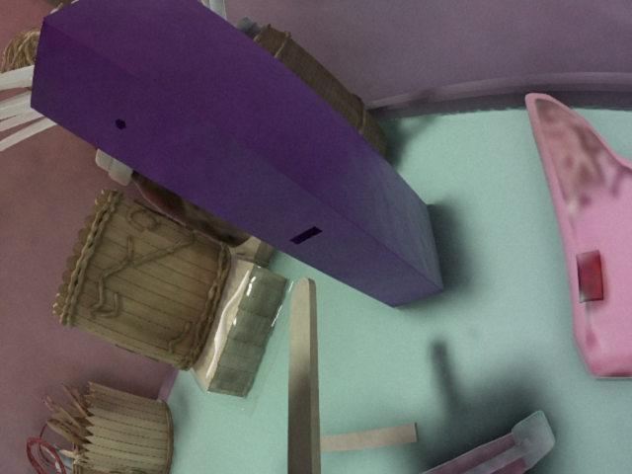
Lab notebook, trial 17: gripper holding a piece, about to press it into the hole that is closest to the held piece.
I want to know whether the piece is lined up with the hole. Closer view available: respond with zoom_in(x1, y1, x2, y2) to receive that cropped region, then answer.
zoom_in(200, 180, 440, 420)
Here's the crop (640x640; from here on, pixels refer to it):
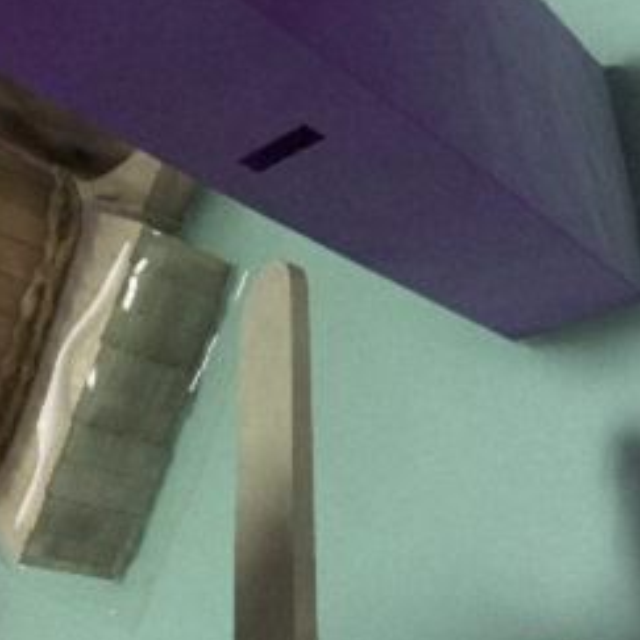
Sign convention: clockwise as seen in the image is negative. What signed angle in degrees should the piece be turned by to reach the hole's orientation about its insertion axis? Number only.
-12.8
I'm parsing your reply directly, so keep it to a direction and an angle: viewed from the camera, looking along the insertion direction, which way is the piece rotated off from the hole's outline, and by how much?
counterclockwise 12.8°
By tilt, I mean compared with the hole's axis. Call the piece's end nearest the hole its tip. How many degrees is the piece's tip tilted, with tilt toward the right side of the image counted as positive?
-3.0°
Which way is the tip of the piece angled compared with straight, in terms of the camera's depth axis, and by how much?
Away from the camera, 8.9°
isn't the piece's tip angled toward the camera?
no
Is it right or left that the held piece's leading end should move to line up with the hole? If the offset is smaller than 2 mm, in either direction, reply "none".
none
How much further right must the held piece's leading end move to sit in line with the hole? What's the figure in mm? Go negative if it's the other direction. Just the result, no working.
-0.2
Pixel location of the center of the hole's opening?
(280, 149)
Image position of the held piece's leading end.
(273, 267)
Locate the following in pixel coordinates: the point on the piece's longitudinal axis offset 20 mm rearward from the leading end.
(272, 455)
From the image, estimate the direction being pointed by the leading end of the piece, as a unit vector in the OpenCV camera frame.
[-0.02, -0.73, 0.68]
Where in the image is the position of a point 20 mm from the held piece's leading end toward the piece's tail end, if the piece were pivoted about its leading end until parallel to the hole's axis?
(259, 464)
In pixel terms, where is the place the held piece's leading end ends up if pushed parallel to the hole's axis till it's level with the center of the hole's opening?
(282, 149)
